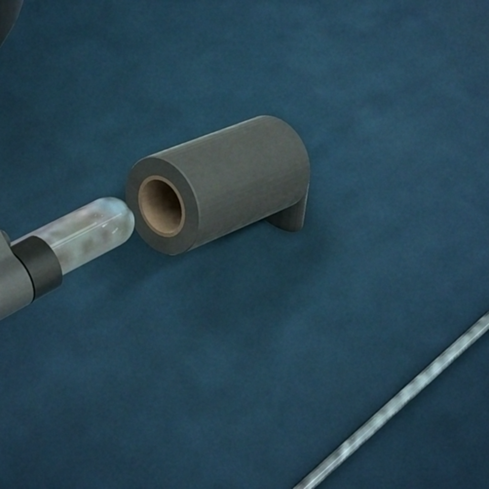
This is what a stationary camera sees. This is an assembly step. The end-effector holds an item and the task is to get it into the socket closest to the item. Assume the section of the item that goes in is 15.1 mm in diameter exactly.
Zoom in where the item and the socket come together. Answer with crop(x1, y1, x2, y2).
crop(20, 80, 230, 290)
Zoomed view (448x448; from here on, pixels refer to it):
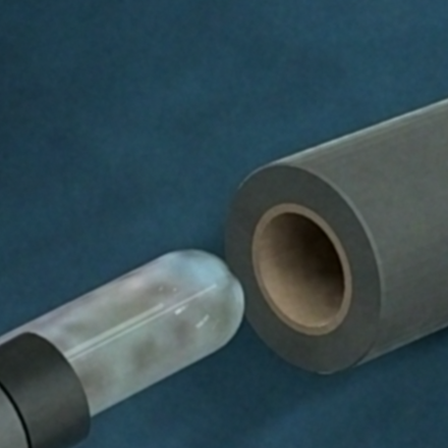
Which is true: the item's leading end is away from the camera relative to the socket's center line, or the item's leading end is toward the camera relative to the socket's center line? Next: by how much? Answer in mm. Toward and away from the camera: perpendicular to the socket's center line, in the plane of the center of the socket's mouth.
away, 1.5 mm
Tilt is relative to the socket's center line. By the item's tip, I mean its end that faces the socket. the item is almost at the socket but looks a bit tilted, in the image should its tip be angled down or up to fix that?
its tip should be angled down.
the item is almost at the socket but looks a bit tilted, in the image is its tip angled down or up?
its tip is angled up.
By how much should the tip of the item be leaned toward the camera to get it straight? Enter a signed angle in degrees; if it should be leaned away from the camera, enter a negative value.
-7.2°
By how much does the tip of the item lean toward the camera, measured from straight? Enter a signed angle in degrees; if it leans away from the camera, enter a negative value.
7.2°
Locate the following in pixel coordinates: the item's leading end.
[229, 282]
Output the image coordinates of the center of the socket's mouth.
[301, 269]
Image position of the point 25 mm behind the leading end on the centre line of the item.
[94, 352]
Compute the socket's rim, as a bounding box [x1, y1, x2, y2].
[258, 212, 345, 326]
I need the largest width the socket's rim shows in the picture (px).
120 px
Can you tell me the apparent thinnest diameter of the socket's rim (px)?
80 px
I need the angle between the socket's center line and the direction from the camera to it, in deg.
47.8°
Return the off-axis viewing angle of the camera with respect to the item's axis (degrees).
56.4°
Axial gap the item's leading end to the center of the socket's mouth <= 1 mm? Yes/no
no
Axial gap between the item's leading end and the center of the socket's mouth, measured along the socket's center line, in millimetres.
12.3 mm
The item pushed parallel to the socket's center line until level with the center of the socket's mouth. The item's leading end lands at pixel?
[289, 259]
